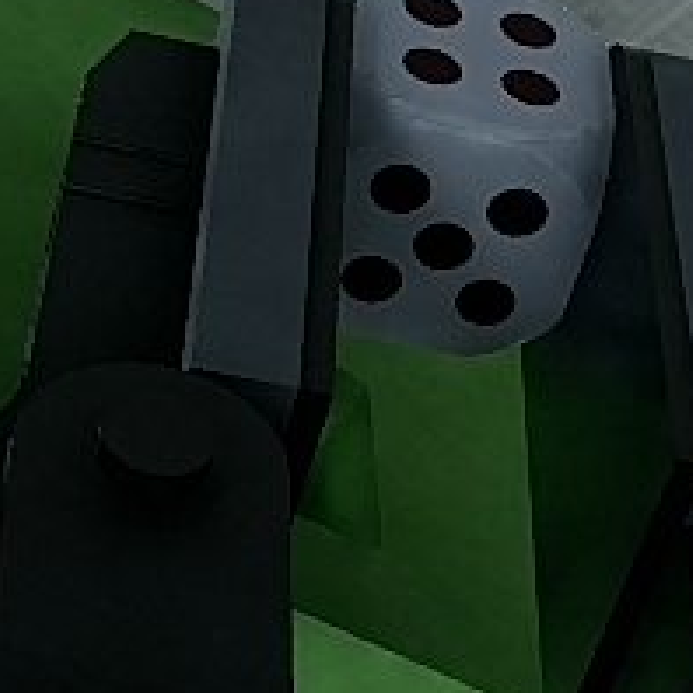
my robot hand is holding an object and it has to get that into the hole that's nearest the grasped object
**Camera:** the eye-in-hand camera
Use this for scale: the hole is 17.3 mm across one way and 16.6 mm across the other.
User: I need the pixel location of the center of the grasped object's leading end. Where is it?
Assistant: (408, 267)

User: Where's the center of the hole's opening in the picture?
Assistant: (264, 412)

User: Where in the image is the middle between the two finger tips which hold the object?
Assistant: (443, 210)

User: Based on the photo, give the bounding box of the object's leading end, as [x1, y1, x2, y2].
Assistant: [271, 172, 543, 368]

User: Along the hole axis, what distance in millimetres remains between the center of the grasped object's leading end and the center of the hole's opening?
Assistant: 16.5 mm

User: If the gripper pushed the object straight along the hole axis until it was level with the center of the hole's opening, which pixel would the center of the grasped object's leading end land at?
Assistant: (256, 445)

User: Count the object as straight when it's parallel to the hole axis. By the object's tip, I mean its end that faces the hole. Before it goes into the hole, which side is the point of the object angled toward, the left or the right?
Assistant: It's angled toward the right.

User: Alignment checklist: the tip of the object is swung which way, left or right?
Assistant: right

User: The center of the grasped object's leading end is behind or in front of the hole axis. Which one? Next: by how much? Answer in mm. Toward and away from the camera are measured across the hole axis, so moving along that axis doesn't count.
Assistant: in front, 3.5 mm

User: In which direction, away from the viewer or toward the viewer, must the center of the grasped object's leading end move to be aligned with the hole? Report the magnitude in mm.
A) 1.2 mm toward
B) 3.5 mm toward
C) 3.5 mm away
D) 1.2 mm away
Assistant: C

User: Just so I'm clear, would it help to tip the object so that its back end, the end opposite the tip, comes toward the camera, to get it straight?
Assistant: No

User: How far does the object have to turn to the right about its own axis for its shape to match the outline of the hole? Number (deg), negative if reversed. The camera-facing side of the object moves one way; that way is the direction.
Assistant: 4

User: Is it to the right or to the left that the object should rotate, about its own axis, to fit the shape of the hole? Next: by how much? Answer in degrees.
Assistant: right, 4°
